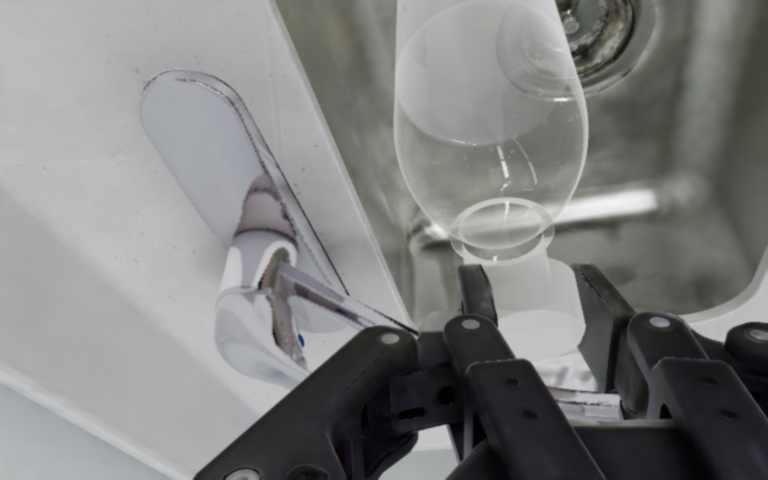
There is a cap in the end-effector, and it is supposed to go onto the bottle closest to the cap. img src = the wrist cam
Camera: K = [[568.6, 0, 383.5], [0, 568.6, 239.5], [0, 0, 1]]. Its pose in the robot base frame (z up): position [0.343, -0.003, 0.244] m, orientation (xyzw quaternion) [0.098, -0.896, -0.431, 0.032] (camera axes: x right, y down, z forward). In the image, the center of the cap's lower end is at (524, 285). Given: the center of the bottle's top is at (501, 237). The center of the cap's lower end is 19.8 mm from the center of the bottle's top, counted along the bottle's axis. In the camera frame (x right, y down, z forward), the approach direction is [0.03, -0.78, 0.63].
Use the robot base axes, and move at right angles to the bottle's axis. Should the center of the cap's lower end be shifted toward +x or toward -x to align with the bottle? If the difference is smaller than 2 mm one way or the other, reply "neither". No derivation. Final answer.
+x
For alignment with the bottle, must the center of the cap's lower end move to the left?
Yes
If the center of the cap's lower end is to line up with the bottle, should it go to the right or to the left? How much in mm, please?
Left, 5 mm
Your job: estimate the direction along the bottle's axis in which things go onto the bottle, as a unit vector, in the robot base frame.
[0.00, 0.00, -1.00]
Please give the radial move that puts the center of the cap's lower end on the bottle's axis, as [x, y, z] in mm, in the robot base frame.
[3.9, 2.5, 0.0]
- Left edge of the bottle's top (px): (450, 244)
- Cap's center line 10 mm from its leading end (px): (528, 314)
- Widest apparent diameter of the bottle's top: 105 px
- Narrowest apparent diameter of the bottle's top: 64 px
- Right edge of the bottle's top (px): (555, 229)
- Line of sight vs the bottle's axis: 52°
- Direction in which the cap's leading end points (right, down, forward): [0.03, -0.79, 0.61]
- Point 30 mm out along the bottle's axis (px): (512, 317)
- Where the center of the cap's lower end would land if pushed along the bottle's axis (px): (516, 234)
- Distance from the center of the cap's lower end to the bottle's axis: 5 mm
